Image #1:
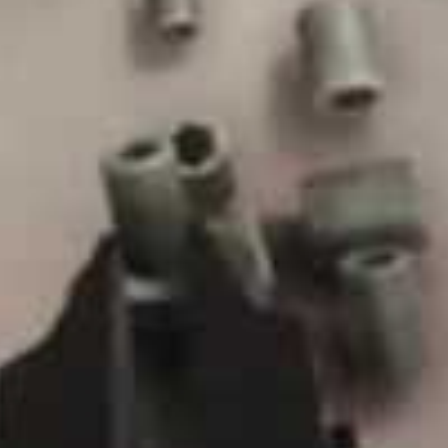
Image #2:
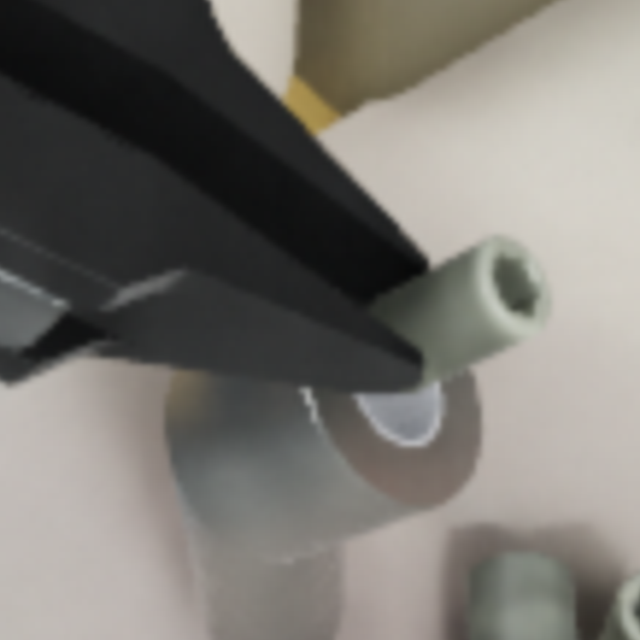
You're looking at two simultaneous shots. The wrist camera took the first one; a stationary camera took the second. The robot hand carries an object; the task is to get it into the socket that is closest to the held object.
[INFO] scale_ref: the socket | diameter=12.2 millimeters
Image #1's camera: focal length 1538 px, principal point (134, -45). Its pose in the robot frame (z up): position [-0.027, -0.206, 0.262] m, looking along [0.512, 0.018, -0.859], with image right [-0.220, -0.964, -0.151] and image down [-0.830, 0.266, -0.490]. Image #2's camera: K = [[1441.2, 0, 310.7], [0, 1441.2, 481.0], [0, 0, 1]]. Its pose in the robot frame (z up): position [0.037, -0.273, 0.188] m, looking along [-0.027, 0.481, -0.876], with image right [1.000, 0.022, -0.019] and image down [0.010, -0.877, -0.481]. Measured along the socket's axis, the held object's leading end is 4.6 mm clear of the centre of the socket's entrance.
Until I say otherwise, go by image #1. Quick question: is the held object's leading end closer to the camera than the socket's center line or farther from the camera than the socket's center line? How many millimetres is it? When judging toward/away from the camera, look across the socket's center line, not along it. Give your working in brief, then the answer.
Image #1: leading end at (159, 264), socket at (161, 276)
Image #2: leading end at (391, 348), socket at (397, 383)
Let g be the gap along the axis, d the offset away from image #1's camera, and s the offset to the right in image #1
s ≈ 0.1 mm
In image #1 it looks 1.5 mm out along the axis: 0.89 g + 0.46 d = 1.5
In image #2 it looks -3.3 mm across the axis (down is positive): 0.62 d + 0.79 s = -3.3
Solving: g = 4.5 mm, d = -5.4 mm
Answer: Closer, 5.4 mm
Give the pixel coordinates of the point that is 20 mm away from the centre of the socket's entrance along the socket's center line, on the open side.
(131, 139)
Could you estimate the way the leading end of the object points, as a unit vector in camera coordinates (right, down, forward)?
[0.18, 0.93, 0.31]
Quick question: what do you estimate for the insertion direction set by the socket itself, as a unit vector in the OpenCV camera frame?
[0.20, 0.94, 0.27]
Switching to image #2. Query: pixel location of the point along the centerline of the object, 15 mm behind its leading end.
(505, 290)
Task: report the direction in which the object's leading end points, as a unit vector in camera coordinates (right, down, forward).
[-0.64, 0.29, 0.71]
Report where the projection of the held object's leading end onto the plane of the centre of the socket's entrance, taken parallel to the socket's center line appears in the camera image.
(358, 364)
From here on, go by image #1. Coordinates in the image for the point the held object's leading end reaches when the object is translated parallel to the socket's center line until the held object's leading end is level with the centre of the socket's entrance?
(166, 295)
